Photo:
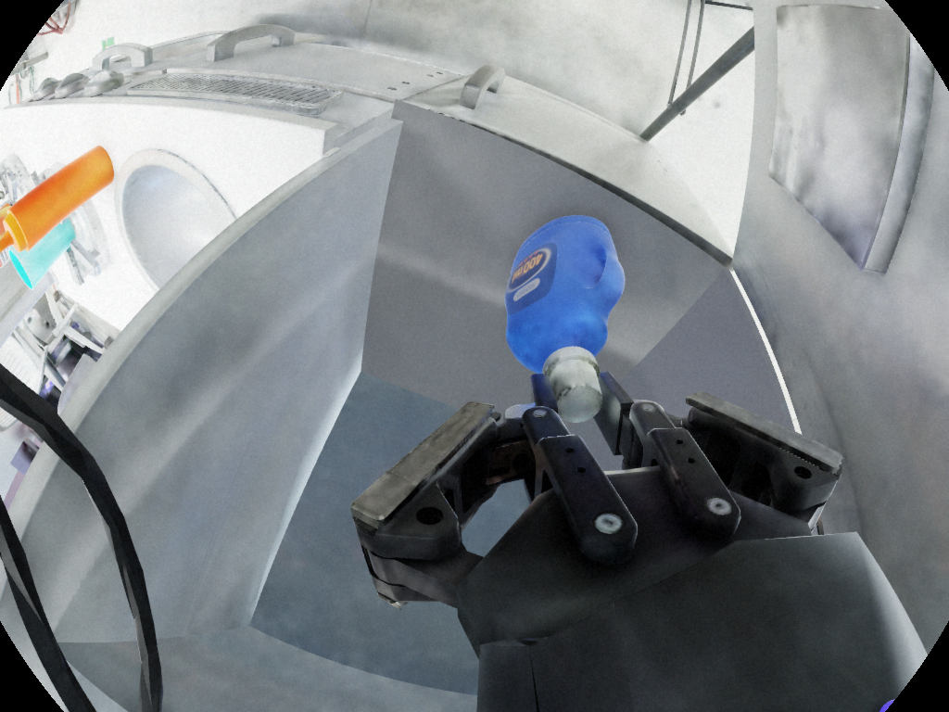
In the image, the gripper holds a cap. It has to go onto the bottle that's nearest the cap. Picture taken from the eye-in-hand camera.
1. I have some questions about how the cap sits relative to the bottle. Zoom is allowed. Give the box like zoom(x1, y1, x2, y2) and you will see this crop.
zoom(510, 320, 630, 440)
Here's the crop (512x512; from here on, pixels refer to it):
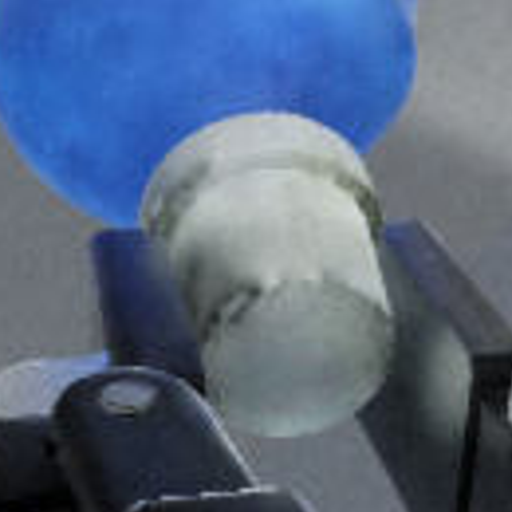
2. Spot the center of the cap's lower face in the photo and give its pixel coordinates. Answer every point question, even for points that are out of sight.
(255, 214)
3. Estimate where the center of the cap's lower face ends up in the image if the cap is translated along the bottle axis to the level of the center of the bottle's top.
(257, 162)
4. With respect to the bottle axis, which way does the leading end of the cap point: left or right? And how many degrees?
left, 10 degrees
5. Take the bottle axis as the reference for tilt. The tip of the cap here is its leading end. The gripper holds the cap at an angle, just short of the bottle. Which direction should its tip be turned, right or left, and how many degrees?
Right, 10 degrees
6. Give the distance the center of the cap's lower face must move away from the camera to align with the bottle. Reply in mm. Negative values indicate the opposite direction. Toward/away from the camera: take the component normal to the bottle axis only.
4
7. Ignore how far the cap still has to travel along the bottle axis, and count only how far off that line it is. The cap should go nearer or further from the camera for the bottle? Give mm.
Further, 4 mm.
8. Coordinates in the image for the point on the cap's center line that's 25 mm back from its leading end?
(297, 363)
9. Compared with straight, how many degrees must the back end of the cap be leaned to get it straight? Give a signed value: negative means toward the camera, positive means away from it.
+15°
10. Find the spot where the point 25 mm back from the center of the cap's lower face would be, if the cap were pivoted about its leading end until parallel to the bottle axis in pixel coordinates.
(244, 409)
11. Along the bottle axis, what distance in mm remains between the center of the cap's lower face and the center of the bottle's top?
8 mm
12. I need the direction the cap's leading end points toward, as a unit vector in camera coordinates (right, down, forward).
[0.05, -0.52, 0.85]
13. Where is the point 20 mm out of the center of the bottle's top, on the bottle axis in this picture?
(194, 327)
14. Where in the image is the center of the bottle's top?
(205, 184)
